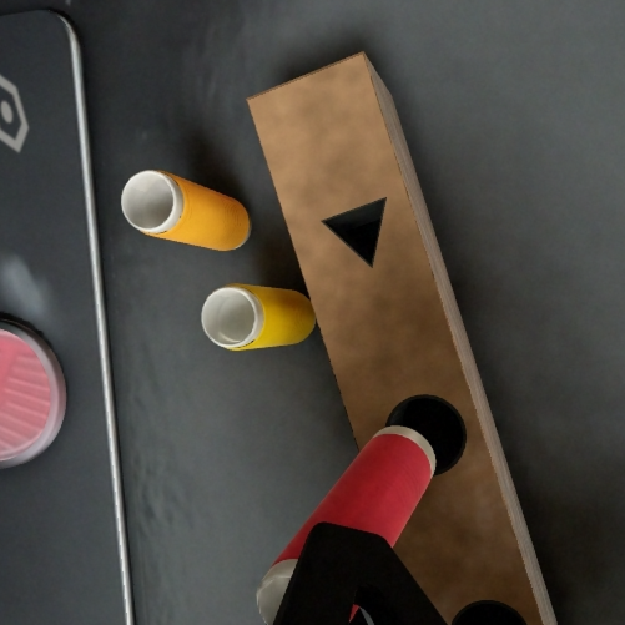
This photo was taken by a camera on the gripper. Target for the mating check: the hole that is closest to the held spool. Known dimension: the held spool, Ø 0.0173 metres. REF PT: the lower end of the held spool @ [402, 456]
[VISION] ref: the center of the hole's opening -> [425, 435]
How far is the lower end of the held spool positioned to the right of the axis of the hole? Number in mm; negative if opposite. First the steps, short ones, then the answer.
Leading end at [402, 456], hole at [425, 435]
Gap along the axis ≈ 34.7 mm
Pushed straight in, it lands at [423, 434]
Its miss has a component of 1.9 px left
Scale that way ≈ 3.48 px/mm
Offset = 1.9 / 3.48 = 0.5 mm
So: -0.5

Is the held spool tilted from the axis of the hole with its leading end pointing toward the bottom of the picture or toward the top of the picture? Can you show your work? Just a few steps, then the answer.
Leading end at [402, 456]
20 mm back along its center line: [373, 500]
If it were straight, that would be at [386, 473]
The difference has a component of 29.0 px toward the bottom of the picture
At about 4.57 px/mm, that's 29.0 / 4.57 = 6.3 mm
Its tail end leans asin(6.3 / 20) = 18° that way, so its leading end points toward the top of the picture
So: Up
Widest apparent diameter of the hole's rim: 75 px
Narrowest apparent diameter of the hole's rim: 73 px
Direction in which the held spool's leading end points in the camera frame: [0.32, -0.39, 0.86]
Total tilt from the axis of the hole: 21°
